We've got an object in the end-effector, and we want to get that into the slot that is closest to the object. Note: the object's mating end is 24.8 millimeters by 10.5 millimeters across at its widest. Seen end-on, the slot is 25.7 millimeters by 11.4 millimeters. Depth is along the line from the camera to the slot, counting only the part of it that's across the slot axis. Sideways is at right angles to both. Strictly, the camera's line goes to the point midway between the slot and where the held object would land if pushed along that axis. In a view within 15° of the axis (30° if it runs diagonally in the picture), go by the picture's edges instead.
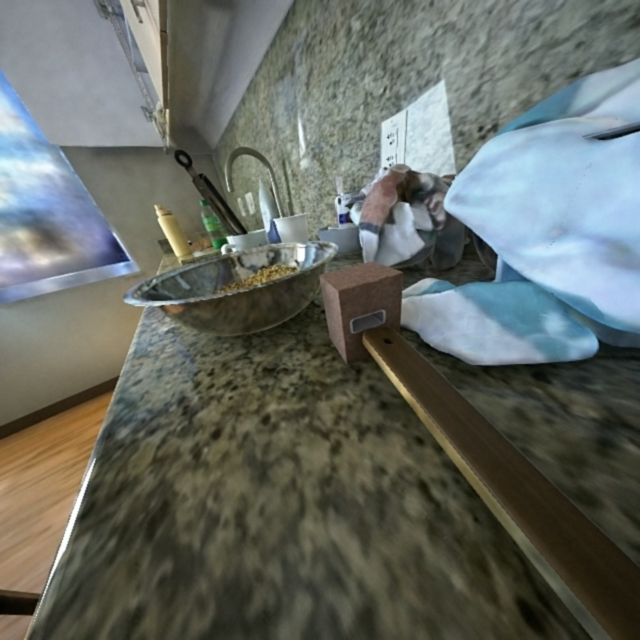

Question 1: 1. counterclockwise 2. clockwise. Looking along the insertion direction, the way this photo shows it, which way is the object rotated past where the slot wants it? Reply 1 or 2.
2
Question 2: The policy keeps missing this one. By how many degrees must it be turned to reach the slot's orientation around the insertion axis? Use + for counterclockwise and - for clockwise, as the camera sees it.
8.1°
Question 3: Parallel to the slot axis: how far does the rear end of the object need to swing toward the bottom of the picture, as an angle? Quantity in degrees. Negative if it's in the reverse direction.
-4.0
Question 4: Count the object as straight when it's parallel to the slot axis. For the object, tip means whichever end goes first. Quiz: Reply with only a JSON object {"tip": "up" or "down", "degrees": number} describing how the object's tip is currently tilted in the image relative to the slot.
{"tip": "up", "degrees": 4.0}
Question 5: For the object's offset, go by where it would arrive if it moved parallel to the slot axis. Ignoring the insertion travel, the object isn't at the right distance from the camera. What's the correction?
Bring it closer to the camera.
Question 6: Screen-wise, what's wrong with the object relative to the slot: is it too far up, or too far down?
It's too far down on the screen.
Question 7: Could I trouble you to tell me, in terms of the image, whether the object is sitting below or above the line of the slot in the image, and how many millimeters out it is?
Below, 2.6 mm
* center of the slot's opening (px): (368, 321)
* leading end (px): (373, 331)
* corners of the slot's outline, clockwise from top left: (351, 320), (383, 310), (383, 323), (353, 333)
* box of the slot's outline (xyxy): [351, 310, 383, 333]
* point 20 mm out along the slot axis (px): (383, 335)
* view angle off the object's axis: 45.1°
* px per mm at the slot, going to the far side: 1.0
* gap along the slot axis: 1.9 mm
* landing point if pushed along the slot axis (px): (372, 330)
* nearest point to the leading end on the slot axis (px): (369, 322)
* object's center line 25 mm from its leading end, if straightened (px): (394, 350)
